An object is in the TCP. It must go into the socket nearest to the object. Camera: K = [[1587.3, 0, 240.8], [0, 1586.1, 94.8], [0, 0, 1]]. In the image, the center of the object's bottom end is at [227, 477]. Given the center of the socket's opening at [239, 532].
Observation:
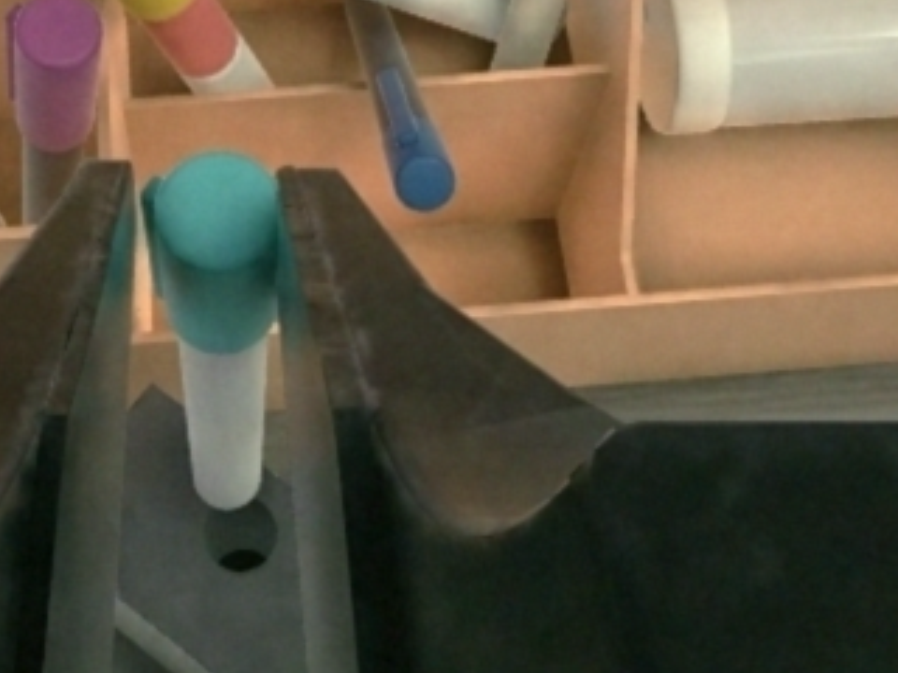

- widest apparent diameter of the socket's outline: 77 px
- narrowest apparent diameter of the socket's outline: 75 px
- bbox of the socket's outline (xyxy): [201, 494, 277, 571]
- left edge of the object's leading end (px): [193, 477]

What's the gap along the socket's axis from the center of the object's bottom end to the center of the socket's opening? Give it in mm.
Can't tell exactly when looking along the axis: roughly 0 to 23 mm. A side view would settle it.
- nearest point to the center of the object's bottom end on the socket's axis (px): [239, 529]
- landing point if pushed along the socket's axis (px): [227, 481]
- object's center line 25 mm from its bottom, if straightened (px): [222, 430]

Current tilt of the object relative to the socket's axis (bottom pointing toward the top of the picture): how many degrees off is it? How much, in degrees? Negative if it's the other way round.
2

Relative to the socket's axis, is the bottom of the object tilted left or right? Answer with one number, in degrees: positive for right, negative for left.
-1

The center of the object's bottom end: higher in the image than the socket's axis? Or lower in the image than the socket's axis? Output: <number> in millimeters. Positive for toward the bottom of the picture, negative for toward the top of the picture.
-7.7

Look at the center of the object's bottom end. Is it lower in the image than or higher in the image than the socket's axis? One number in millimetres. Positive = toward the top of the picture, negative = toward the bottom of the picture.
7.7
